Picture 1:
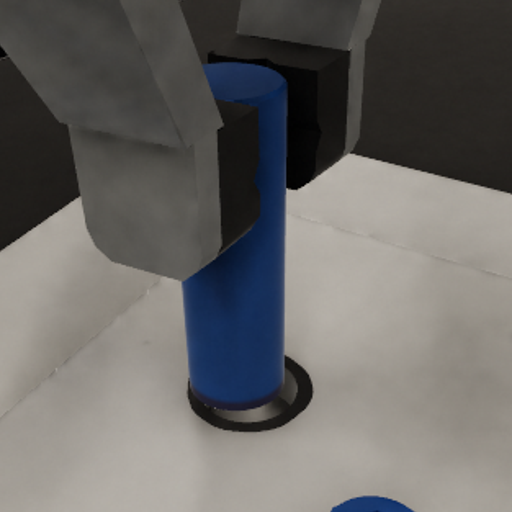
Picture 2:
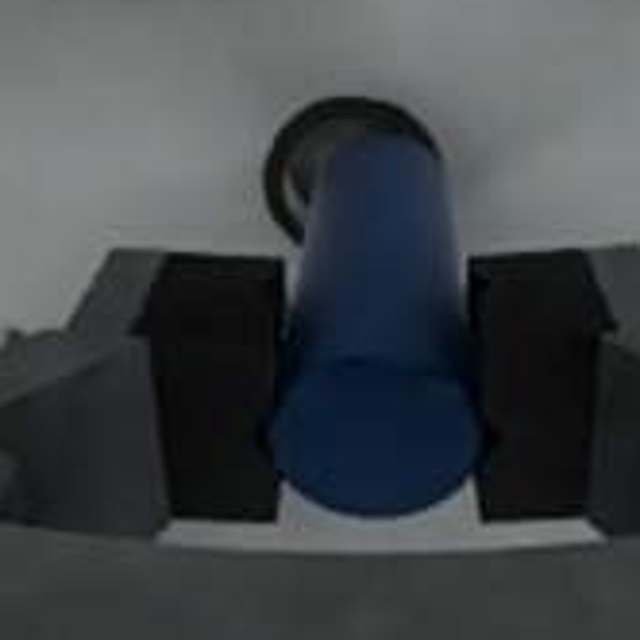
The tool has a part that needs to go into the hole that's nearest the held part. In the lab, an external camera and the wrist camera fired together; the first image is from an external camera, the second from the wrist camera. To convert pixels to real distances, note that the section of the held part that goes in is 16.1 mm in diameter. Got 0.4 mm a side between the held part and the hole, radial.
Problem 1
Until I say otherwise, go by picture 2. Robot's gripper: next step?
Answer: Tilt the part's back end 4 degrees to the right, pivoting on its leading end. Shift the part 3.1 mm to the left and 0.6 mm toward the viewer. Then slide it straight in.
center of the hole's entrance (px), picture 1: [248, 388]
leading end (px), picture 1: [236, 383]
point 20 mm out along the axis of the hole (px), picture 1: [245, 294]
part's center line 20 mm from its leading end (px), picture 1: [234, 280]
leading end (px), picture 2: [382, 194]
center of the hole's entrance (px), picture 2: [355, 183]
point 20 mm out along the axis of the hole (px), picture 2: [361, 248]
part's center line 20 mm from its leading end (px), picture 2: [380, 268]
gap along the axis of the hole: 3.5 mm
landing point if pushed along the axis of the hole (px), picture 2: [381, 184]
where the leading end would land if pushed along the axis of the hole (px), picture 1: [237, 398]
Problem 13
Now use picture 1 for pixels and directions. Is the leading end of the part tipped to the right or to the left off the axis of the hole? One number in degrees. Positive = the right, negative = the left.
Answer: -1
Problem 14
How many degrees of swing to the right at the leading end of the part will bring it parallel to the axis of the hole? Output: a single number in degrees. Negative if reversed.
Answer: +1
